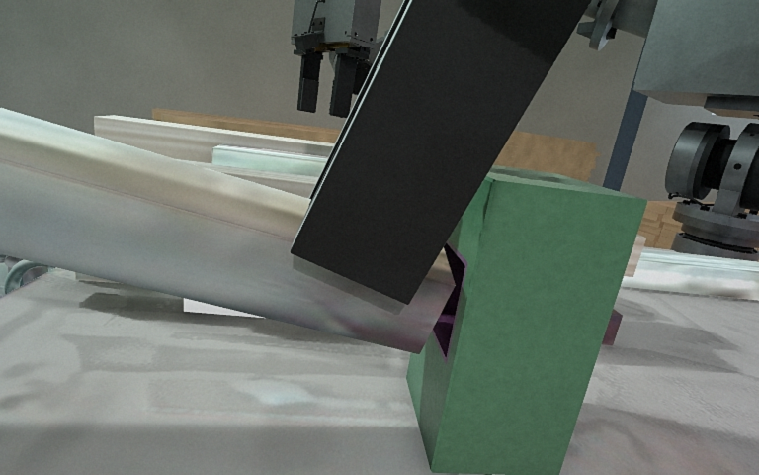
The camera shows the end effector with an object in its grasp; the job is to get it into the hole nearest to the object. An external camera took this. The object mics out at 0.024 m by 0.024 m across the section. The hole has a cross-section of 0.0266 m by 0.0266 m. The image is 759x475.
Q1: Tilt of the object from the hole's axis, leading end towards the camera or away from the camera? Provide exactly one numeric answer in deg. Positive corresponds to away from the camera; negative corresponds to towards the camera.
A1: 4

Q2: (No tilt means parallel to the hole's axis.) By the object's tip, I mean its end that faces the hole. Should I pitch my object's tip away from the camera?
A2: No.

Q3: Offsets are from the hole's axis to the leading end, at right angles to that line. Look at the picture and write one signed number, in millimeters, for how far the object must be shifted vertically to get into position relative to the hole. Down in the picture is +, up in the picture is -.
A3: -0.7 mm

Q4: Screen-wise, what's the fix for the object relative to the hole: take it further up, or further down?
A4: Take it further up on the screen.

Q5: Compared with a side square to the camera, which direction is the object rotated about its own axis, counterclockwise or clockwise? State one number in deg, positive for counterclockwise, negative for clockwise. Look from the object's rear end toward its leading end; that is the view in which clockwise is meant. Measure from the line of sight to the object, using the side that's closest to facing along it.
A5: -33

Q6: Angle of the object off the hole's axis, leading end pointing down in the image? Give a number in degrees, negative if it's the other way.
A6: 9

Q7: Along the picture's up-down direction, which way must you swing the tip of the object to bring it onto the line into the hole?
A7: Upward

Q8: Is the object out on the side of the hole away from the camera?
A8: No

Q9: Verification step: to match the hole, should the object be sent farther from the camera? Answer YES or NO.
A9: YES

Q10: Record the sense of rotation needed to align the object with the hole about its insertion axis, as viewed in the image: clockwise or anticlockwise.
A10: anticlockwise

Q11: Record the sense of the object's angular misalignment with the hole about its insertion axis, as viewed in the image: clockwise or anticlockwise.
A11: clockwise

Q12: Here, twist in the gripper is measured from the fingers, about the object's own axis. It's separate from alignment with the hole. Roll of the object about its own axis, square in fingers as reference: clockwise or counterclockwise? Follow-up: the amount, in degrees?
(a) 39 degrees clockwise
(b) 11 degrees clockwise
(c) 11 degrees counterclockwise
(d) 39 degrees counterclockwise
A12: b
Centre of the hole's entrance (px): [442, 292]
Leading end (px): [430, 293]
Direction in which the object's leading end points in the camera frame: [0.95, 0.27, 0.18]
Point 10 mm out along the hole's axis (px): [409, 289]
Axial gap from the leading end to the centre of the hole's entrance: 0.45 cm
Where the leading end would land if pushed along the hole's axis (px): [446, 295]
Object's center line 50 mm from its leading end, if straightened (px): [246, 277]
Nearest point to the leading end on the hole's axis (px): [427, 291]
